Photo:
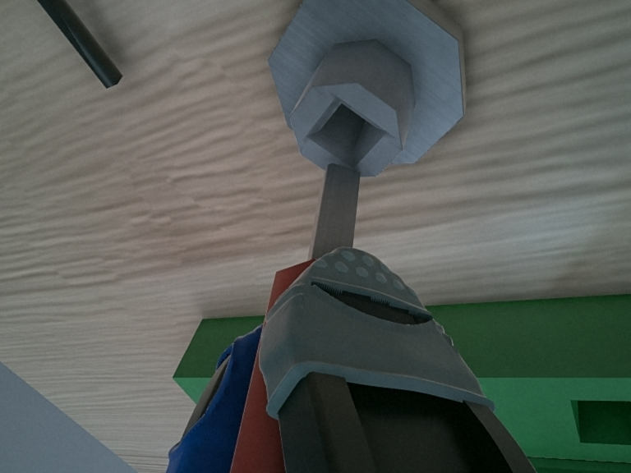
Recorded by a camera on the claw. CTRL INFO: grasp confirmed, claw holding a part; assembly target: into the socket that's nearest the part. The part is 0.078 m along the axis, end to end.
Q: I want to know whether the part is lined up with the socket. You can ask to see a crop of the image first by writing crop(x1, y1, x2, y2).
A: crop(220, 50, 460, 290)
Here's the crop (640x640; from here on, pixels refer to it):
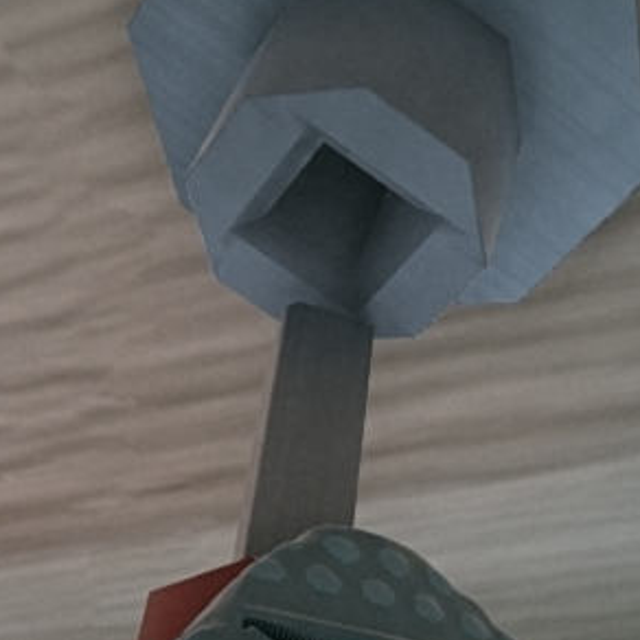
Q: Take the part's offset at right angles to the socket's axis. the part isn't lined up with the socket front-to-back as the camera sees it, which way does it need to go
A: forward, toward the camera
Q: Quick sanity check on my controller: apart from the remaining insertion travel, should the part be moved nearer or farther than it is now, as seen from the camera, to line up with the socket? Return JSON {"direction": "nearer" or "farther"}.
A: {"direction": "nearer"}
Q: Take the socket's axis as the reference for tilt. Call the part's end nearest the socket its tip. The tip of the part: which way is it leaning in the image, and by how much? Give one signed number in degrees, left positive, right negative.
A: 8°
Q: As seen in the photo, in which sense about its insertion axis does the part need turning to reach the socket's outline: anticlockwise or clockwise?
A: clockwise
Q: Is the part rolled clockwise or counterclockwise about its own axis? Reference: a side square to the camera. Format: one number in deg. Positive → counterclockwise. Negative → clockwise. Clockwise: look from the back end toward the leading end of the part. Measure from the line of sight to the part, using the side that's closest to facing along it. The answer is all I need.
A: -8
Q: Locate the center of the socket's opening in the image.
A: [333, 224]
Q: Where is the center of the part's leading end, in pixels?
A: [321, 334]
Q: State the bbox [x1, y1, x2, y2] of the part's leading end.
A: [271, 291, 373, 374]
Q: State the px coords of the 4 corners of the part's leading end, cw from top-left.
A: [290, 291], [373, 312], [351, 374], [271, 355]
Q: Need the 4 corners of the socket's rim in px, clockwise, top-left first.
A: [312, 131], [435, 218], [353, 309], [236, 229]
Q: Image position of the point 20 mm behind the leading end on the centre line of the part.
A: [297, 502]
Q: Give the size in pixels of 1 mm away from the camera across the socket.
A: 10.0
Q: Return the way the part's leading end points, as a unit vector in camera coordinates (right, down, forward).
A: [0.12, -0.71, 0.69]
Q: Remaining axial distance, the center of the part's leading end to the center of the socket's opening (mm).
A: 3.3 mm
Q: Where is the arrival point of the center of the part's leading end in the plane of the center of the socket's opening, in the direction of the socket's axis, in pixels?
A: [330, 311]
